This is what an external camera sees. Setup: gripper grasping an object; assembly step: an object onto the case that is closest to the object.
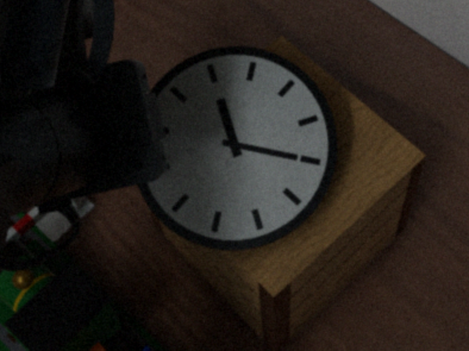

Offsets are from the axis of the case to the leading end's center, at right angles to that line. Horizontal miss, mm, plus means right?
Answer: -28.7 mm
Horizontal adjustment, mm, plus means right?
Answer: 28.7 mm
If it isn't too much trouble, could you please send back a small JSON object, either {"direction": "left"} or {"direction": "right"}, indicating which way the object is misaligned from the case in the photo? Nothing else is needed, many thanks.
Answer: {"direction": "left"}
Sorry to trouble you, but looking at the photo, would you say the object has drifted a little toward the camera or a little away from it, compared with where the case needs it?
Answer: toward
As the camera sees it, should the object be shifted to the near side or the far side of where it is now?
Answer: the far side
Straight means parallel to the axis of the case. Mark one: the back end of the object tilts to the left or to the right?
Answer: left
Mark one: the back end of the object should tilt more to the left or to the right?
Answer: right
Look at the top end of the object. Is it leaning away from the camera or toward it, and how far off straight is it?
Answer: Toward the camera, 20 degrees
